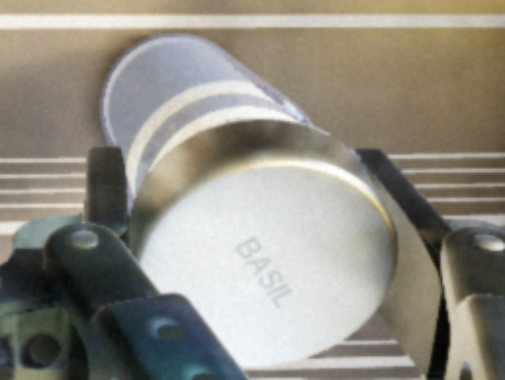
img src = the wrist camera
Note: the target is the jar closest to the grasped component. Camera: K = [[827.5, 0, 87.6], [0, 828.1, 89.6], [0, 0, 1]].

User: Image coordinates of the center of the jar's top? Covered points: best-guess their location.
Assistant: (227, 184)
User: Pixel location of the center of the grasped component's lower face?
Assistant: (250, 223)
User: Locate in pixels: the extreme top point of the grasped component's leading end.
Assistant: (263, 116)
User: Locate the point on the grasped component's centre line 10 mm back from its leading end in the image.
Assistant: (261, 258)
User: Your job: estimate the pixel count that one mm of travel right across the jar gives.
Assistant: 4.7
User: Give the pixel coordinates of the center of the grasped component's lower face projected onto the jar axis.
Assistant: (257, 227)
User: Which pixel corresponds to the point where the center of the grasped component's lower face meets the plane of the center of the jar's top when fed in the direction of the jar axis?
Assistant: (222, 181)
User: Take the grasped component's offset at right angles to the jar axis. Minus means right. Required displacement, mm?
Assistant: -1.2 mm
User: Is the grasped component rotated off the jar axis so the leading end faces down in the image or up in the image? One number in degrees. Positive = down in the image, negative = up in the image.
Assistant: -15
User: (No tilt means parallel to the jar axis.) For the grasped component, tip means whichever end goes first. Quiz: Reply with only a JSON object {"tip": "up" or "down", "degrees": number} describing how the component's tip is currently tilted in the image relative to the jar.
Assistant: {"tip": "up", "degrees": 15}
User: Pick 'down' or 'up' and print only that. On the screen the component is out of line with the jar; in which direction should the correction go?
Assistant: down
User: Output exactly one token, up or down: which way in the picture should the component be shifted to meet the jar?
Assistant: down
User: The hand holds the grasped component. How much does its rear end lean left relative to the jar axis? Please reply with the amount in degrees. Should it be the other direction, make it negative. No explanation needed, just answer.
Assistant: 2
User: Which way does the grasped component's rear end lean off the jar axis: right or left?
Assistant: Left
